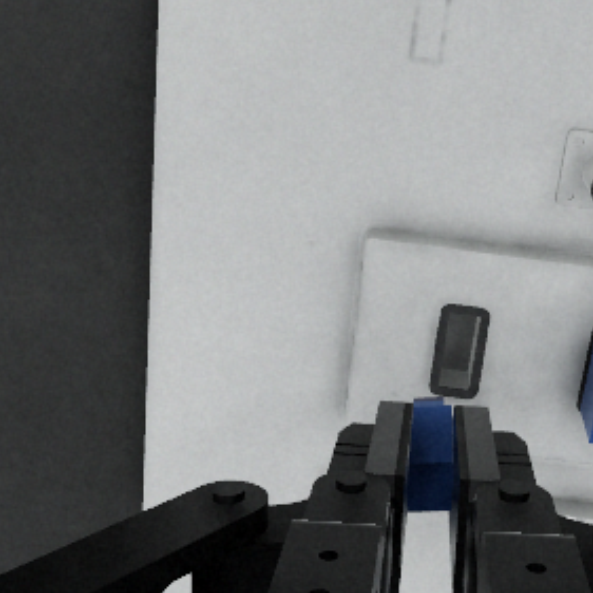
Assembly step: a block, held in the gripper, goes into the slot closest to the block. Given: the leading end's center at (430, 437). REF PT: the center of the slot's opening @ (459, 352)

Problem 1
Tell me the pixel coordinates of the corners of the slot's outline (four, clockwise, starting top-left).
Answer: (449, 312), (481, 316), (469, 391), (437, 387)

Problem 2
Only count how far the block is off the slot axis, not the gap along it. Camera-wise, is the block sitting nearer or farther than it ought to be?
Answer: farther

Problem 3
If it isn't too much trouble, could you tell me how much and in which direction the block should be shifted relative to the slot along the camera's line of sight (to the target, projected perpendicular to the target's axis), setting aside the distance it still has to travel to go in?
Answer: 7.4 mm toward the camera

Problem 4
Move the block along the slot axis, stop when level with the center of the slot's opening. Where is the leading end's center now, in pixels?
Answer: (432, 380)

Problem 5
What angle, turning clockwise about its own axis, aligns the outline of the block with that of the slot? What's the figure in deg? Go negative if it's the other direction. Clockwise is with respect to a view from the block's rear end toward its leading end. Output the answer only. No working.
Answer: 11

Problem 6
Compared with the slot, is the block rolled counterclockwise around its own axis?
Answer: Yes

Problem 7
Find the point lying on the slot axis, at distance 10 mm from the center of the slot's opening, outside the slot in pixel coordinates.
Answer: (459, 370)

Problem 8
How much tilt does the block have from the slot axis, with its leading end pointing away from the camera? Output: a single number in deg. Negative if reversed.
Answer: 9

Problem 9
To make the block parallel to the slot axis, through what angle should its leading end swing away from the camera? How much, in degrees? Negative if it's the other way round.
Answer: -9

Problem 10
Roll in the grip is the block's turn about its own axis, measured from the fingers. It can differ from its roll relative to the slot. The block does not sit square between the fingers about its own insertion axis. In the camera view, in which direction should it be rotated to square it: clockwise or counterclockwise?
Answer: Clockwise

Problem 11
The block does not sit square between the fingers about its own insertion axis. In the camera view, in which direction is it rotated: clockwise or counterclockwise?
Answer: Counterclockwise

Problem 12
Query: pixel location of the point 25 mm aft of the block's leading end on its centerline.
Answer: (430, 484)

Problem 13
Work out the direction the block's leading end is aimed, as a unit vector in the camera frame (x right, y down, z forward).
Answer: [0.03, -0.22, 0.98]

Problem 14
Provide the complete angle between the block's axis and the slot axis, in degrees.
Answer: 9 degrees
